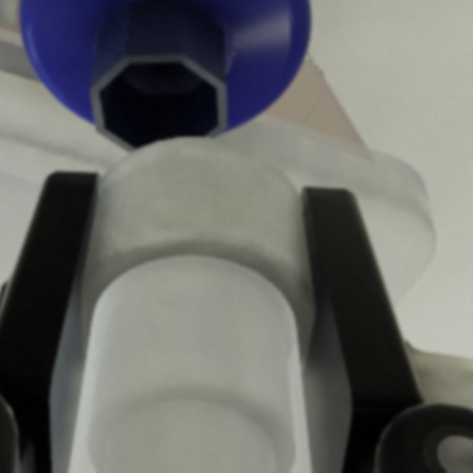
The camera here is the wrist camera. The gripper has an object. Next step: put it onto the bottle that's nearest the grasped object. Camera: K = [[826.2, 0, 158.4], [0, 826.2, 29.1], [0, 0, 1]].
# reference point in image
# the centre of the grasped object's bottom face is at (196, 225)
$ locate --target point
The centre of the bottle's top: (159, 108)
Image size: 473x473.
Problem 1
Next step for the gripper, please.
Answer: Swing the object's back end 7.2° away from the viewer, pivoting on its leading end. Move the object 5.6 mm to the left and 1.9 mm away from the viewer. Then slide it straight on.
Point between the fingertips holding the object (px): (194, 239)
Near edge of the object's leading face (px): (200, 135)
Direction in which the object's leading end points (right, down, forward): [0.06, -0.47, 0.88]
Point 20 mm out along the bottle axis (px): (153, 207)
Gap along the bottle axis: 24.5 mm
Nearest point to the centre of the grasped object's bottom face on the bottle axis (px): (152, 233)
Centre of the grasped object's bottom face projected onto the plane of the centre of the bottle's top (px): (196, 100)
